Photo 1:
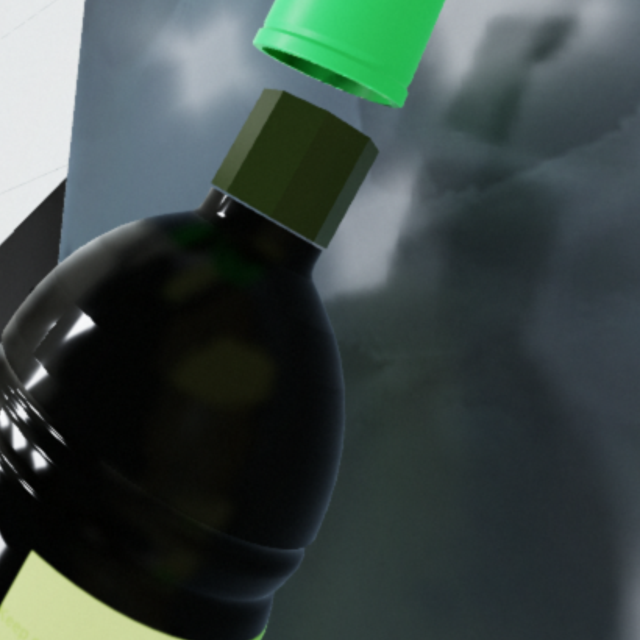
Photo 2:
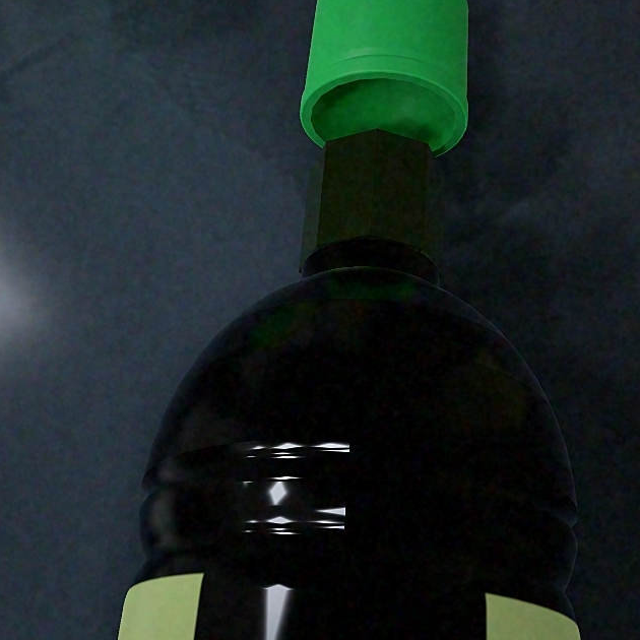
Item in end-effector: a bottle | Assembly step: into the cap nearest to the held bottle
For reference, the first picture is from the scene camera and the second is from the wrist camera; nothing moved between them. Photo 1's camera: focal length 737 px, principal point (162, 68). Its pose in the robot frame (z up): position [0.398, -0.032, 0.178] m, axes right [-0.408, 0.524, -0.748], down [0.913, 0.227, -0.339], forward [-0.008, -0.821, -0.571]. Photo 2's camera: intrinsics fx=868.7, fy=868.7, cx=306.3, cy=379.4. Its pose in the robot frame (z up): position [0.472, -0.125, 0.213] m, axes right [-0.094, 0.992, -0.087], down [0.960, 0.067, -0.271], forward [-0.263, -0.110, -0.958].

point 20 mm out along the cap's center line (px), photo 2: (374, 222)
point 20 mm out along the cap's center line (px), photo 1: (281, 170)
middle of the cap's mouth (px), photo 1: (324, 75)

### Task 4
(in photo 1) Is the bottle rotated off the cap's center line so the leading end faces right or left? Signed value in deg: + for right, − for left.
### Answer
4

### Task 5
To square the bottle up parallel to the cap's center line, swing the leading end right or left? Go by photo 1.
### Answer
left

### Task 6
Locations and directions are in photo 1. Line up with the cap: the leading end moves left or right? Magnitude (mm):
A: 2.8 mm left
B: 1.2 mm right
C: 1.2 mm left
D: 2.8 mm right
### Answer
A
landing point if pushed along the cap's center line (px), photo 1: (337, 83)
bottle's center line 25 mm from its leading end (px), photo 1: (259, 232)

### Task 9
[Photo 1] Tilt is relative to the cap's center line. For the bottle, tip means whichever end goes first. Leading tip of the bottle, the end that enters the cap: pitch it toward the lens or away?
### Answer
Toward the lens

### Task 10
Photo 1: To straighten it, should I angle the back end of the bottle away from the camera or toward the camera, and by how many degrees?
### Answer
Away from the camera, 6 degrees
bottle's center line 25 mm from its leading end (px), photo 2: (369, 292)
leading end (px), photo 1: (321, 119)
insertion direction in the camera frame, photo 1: [0.42, -0.91, 0.02]
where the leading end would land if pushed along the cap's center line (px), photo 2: (379, 137)
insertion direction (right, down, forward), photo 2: [0.10, -0.96, 0.28]

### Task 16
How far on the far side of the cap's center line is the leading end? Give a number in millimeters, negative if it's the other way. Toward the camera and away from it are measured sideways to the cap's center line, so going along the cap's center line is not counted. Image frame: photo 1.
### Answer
3.8

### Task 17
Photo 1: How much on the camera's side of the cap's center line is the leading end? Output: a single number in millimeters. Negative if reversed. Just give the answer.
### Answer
-3.8
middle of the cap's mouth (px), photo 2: (382, 122)
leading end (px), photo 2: (376, 173)

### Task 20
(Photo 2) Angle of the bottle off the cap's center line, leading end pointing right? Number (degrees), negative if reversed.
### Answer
-1
